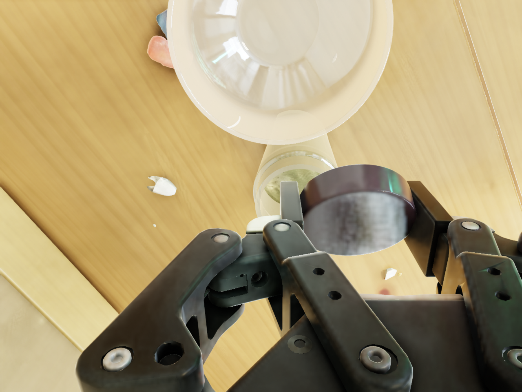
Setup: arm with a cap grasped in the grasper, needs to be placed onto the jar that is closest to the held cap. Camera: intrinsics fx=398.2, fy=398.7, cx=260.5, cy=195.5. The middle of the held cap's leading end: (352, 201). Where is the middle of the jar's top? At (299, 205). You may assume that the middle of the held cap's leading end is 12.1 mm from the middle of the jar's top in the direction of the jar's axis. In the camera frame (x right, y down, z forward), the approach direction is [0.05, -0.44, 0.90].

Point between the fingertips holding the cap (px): (347, 201)
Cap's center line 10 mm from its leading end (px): (355, 222)
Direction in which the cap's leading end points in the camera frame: [0.02, -0.79, 0.62]
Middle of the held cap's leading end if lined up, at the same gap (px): (300, 219)
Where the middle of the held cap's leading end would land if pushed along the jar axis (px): (347, 188)
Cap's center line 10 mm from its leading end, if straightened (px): (356, 213)

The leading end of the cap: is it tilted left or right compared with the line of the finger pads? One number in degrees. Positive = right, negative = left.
-1

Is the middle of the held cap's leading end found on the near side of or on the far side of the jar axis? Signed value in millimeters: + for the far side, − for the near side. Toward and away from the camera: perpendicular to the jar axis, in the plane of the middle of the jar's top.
-3.2

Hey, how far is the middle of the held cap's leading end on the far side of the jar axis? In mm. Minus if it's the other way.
-3.2

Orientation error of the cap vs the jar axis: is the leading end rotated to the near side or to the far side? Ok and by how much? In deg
25° to the near side
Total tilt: 26°
